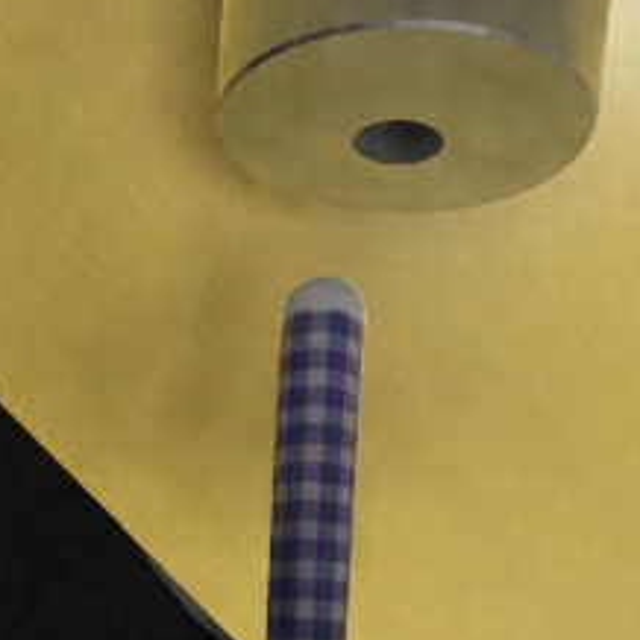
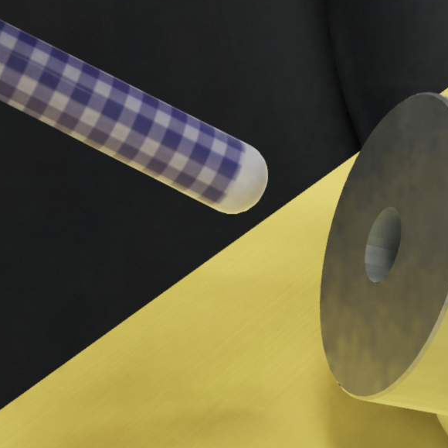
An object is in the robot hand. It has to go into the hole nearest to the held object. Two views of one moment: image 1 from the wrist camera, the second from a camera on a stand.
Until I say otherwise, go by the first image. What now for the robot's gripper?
Tilt the object's back end 13.5° to the far side, pivoting on its leading end. Move the object 9.7 mm right and 2.4 mm to the far side. Then slide it straight in.
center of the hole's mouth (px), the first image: (397,143)
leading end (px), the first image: (324,282)
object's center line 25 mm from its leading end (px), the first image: (316,430)
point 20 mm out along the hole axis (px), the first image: (386,271)
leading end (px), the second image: (261,192)
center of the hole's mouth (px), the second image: (382,244)
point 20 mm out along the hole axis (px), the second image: (284,221)
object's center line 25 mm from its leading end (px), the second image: (146,132)
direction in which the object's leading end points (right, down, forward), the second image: [0.84, 0.41, 0.35]
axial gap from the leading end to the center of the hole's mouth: 23.0 mm
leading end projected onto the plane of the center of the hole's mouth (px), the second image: (368,218)
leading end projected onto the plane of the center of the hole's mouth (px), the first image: (337,134)
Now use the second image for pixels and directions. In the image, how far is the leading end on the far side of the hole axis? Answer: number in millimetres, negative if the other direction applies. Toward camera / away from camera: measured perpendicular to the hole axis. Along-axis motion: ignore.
9.1
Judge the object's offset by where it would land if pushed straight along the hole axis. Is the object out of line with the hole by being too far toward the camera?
No
